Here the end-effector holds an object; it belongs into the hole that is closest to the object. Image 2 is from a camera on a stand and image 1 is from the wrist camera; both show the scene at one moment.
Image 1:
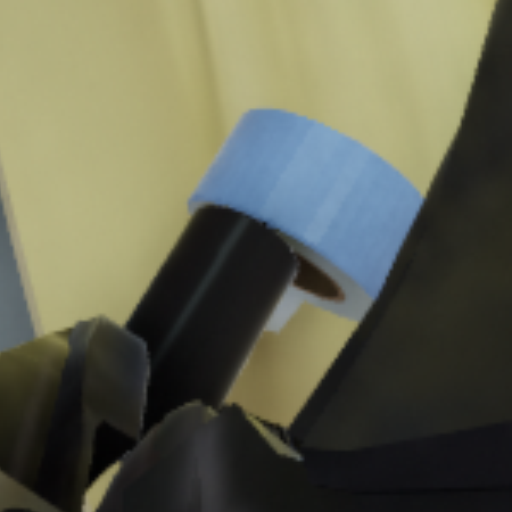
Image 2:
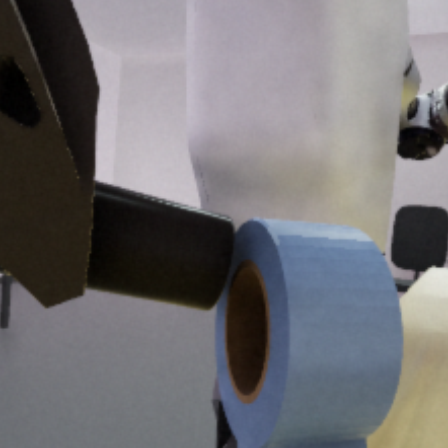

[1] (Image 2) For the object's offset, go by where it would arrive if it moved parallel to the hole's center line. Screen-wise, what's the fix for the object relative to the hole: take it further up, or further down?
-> Take it further down on the screen.
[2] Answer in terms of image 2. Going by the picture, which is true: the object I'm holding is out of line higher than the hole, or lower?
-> higher
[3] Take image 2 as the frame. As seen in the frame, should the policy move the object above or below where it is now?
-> Below
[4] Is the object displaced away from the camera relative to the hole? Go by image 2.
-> Yes
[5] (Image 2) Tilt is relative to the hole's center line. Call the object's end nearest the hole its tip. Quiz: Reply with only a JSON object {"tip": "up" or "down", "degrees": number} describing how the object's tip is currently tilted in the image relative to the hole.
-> {"tip": "down", "degrees": 9.8}
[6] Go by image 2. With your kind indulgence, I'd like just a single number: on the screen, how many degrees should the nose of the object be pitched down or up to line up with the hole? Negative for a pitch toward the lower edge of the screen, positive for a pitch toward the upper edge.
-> +9.8°
